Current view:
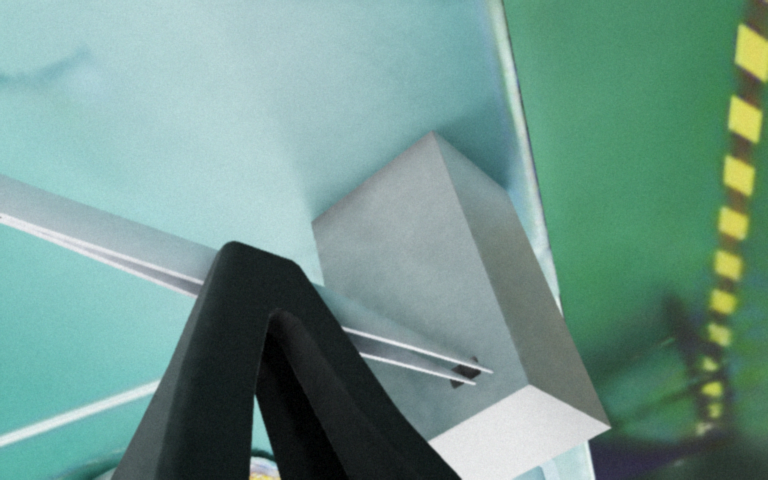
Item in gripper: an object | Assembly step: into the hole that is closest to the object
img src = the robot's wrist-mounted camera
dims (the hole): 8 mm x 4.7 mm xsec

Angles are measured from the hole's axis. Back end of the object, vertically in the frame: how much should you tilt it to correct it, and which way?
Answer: 4°, up

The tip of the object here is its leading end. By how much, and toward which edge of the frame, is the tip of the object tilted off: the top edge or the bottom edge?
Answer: 4° toward the top edge

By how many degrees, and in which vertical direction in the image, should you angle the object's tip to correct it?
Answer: 4° down

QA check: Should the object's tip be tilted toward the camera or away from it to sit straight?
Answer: The tip should be tilted 9° away from the camera.

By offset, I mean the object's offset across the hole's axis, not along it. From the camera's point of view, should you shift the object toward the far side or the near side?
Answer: The far side

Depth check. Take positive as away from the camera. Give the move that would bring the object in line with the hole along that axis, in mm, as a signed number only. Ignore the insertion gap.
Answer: +7

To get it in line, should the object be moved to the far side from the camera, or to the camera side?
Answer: To the far side from the camera, 7 mm.
